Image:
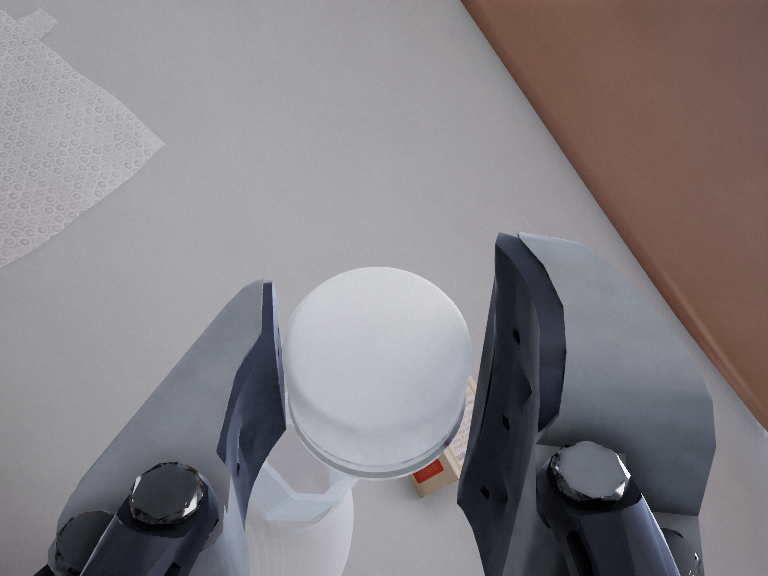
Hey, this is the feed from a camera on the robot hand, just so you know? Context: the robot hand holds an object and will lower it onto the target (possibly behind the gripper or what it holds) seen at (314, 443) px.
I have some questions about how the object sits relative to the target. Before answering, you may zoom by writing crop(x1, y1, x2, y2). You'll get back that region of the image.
crop(130, 176, 530, 576)
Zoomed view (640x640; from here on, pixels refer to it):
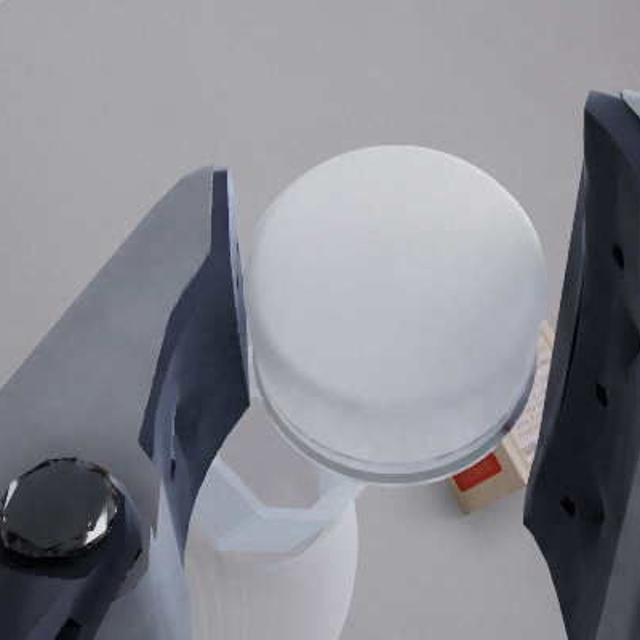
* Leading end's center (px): (395, 348)
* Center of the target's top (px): (295, 427)
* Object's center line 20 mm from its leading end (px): (393, 269)
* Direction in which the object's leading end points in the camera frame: [0.00, 0.51, 0.86]
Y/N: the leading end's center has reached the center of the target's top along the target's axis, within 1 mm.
No
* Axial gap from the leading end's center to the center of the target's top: 30.2 mm
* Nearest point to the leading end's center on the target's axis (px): (393, 347)
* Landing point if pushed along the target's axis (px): (297, 427)
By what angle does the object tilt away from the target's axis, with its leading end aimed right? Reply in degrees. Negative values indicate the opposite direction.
26
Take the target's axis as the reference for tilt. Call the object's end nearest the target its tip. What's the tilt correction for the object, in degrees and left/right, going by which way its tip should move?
26° left
